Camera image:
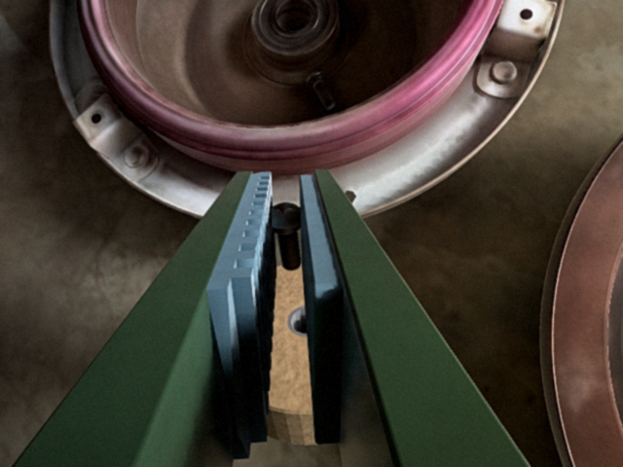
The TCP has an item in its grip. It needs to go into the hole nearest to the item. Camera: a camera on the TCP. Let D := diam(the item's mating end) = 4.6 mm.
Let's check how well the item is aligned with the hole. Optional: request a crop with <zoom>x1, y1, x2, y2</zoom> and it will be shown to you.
<zoom>170, 170, 360, 360</zoom>
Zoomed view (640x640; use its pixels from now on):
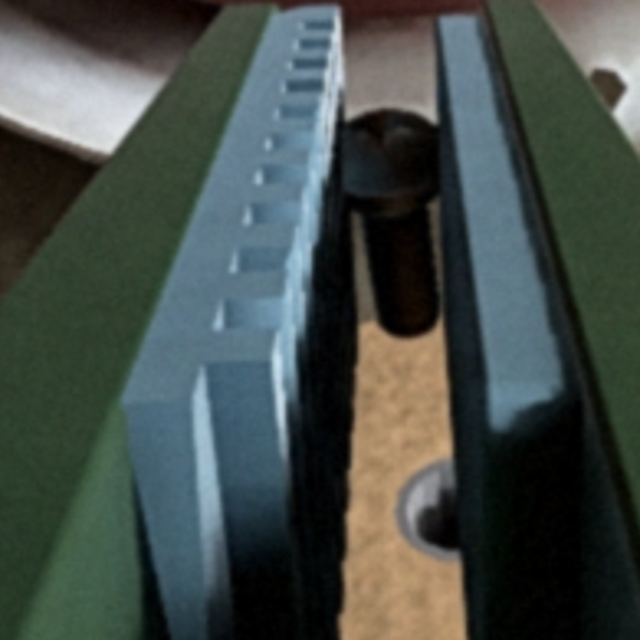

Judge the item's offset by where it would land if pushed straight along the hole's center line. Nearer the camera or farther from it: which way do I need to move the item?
Nearer the camera.
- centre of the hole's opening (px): (461, 506)
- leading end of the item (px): (409, 319)
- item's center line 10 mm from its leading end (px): (393, 205)
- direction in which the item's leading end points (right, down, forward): [0.08, 0.80, 0.60]
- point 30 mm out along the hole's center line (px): (422, 155)

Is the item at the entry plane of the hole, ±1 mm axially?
no
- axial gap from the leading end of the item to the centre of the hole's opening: 11.0 mm
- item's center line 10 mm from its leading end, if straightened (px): (395, 205)
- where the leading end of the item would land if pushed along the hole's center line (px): (424, 427)
